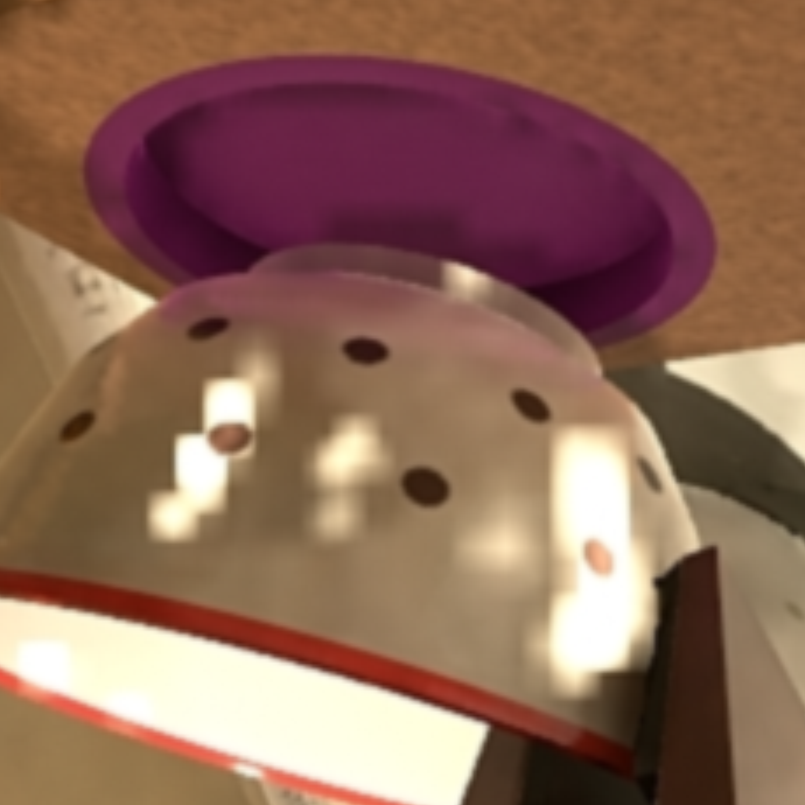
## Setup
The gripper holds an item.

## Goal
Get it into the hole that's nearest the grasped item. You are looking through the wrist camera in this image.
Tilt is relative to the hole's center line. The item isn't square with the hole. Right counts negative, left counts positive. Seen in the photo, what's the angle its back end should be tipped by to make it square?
-7.4°
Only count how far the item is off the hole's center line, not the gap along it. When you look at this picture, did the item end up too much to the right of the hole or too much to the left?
right
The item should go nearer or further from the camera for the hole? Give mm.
Nearer, 14.8 mm.
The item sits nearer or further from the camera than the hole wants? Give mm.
Further, 14.8 mm.
